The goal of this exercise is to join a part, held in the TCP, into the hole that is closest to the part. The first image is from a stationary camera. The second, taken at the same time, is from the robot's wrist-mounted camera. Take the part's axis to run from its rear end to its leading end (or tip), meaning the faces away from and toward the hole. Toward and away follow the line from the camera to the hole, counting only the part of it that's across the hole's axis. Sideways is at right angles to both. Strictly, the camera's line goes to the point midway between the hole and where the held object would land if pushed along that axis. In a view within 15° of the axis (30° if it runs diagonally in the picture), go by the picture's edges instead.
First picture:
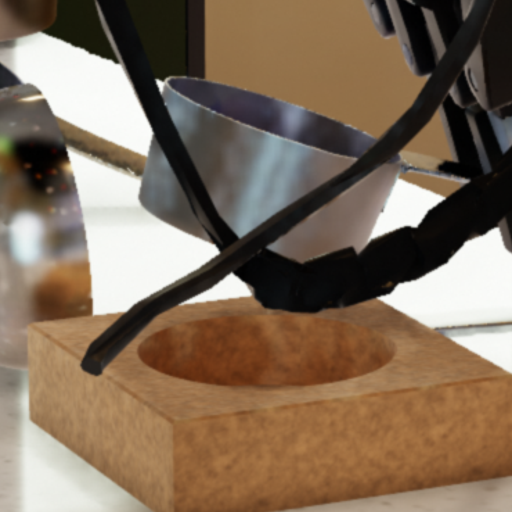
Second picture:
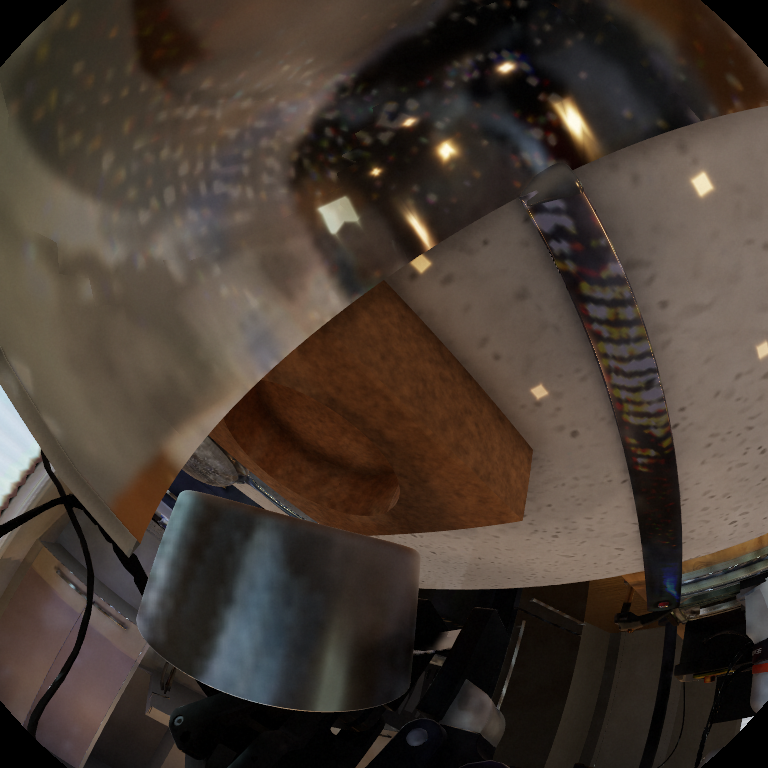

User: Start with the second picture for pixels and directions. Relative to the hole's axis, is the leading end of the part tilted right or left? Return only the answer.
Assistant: left
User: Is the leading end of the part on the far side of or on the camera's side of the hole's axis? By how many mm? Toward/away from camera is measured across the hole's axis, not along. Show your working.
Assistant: The second picture: leading end at [299, 528], hole at [303, 459]
The first picture: leading end at [246, 236], hole at [267, 350]
Let g be the gap along the axis, d the offset away from the second picture's camera, and s the offset to the right in the second picture
s ≈ 7.8 mm
In the second picture it looks 13.2 mm out along the axis: 0.91 g + 0.41 d - 0.02 s = 13.2
In the first picture it looks -4.7 mm across the axis (right is positive): 0.68 d + 0.74 s = -4.7
Solving: g = 21.6 mm, d = -15.4 mm
Final answer: camera's side, 15.4 mm
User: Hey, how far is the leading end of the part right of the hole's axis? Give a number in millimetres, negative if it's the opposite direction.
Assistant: 7.8
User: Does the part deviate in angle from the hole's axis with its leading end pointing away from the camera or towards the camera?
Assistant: towards
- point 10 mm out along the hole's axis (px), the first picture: [267, 306]
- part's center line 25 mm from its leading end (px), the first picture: [281, 130]
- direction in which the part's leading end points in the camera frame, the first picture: [-0.32, 0.93, 0.19]
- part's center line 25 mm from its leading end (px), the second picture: [274, 639]
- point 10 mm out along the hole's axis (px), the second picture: [285, 487]
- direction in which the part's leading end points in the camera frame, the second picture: [0.17, -0.85, 0.51]
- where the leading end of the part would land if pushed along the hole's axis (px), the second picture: [342, 452]
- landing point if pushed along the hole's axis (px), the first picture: [246, 329]
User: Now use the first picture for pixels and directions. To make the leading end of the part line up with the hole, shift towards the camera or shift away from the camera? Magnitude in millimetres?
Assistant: towards, 16.5 mm
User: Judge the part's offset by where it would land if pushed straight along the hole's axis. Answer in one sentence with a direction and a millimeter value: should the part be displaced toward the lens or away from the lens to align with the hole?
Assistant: It should be displaced 16.5 mm toward the lens.
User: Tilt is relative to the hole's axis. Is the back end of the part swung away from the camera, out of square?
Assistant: Yes
